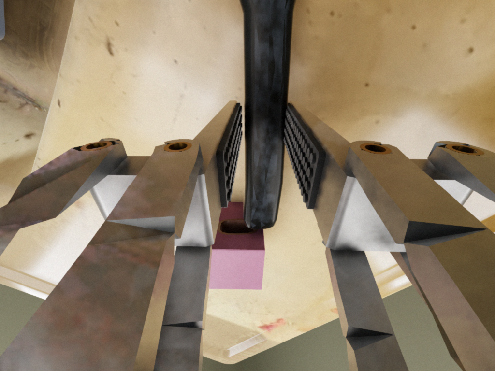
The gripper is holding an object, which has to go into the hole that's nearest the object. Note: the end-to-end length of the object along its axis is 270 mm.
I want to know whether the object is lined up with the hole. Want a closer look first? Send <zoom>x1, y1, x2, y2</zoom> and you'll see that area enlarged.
<zoom>230, 100, 380, 250</zoom>
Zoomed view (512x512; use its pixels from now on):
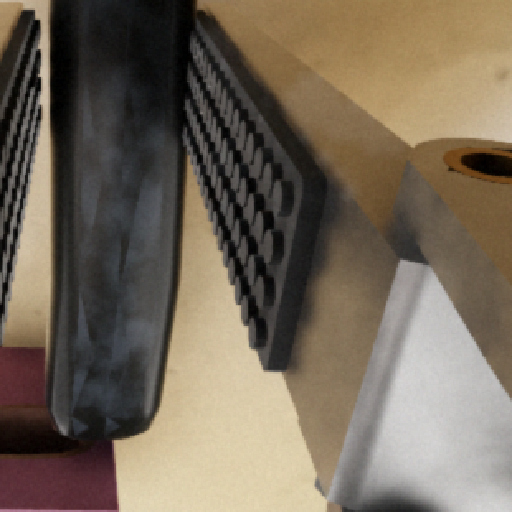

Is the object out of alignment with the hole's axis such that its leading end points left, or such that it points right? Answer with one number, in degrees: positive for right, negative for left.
1

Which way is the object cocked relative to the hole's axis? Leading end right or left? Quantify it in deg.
Right, 1°

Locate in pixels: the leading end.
[100, 428]

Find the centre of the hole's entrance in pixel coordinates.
[25, 430]

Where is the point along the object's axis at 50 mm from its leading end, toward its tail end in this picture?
[108, 232]

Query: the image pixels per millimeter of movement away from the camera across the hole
3.0

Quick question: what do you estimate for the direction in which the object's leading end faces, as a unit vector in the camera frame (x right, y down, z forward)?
[0.00, 0.86, 0.51]

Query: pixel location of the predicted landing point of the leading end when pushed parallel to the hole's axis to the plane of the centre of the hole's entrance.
[100, 433]

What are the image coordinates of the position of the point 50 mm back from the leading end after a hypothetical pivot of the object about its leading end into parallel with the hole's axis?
[112, 233]
